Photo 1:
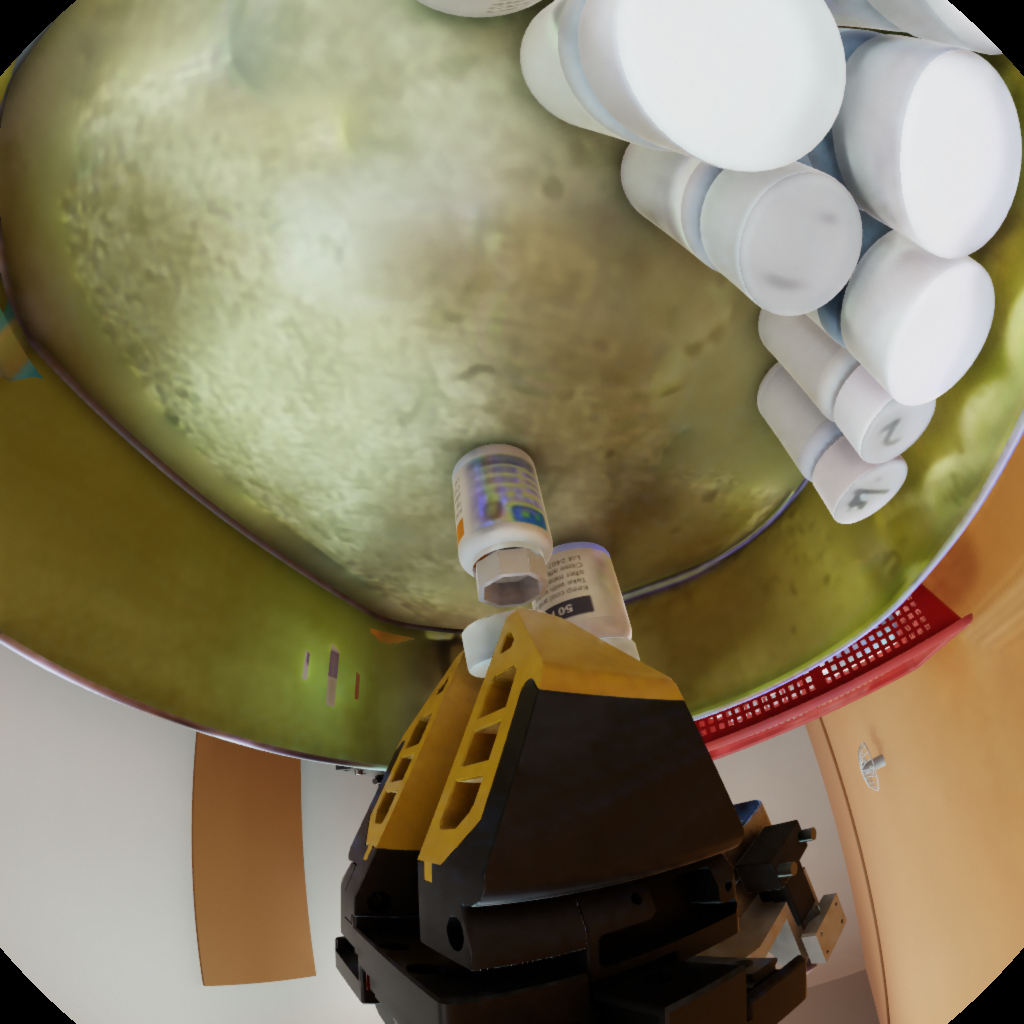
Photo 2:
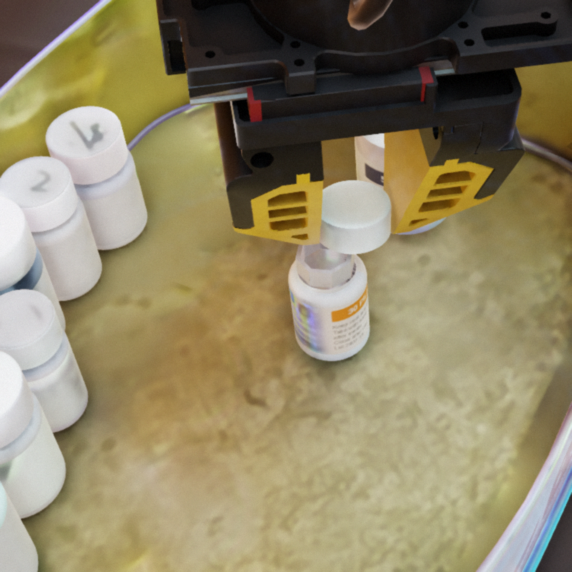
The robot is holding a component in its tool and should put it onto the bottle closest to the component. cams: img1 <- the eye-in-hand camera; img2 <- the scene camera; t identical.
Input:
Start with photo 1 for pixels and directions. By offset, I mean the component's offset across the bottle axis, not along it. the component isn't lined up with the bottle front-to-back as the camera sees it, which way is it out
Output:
back, away from the camera
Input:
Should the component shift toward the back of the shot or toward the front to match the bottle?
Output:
Toward the front
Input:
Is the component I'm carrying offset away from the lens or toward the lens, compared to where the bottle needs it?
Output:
It's offset away from the lens.
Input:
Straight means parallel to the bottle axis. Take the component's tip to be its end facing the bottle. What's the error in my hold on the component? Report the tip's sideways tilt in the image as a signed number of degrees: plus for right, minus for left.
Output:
-4°
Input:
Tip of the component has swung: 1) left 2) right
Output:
1
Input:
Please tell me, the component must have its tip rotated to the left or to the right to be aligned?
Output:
To the right.
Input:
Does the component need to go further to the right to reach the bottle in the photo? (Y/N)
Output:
Y
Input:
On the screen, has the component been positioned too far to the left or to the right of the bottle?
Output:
It has been positioned too far to the left.
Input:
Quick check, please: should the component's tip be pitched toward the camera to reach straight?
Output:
No
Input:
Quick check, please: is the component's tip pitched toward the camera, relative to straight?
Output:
Yes
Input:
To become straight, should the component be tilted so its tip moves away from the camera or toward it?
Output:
It should be tilted so its tip moves away from the camera.
